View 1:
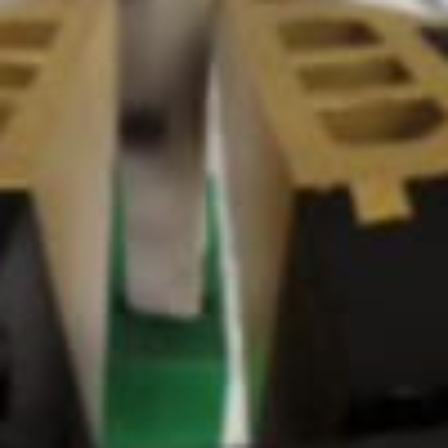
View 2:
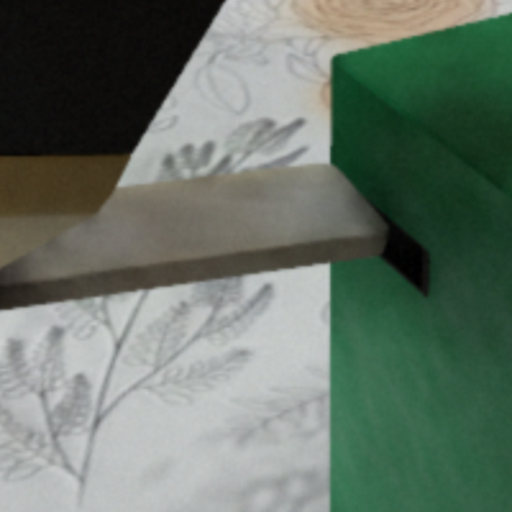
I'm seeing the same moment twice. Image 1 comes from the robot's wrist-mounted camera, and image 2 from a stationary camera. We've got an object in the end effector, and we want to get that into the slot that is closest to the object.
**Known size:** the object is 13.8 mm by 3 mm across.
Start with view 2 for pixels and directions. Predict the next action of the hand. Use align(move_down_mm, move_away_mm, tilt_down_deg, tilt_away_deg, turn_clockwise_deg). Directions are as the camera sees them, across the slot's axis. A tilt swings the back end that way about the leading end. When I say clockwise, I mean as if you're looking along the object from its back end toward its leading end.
align(3.8, 2.3, 6, 5, -9)

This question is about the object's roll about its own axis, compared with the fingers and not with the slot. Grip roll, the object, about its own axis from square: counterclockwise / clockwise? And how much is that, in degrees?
Clockwise, 10°
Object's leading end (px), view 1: [164, 309]
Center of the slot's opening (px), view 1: [163, 304]
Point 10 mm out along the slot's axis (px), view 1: [164, 267]
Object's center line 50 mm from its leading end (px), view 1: [163, 108]
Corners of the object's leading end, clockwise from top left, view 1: [130, 298], [201, 307], [199, 319], [127, 310]
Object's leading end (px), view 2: [361, 206]
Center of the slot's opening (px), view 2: [384, 237]
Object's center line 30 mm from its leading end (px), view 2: [103, 240]
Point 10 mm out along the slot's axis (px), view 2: [302, 260]
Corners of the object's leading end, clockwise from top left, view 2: [333, 159], [396, 231], [390, 255], [327, 183]
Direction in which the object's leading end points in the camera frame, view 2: [0.86, -0.17, 0.48]
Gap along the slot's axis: 3 mm
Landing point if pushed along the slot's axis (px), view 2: [384, 200]
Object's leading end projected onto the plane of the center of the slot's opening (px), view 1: [164, 319]

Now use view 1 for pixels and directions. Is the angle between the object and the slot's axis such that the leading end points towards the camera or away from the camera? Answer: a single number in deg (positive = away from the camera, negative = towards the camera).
8

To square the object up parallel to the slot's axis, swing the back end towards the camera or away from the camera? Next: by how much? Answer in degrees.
Away, 8°

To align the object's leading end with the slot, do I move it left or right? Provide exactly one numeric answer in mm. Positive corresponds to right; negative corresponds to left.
0
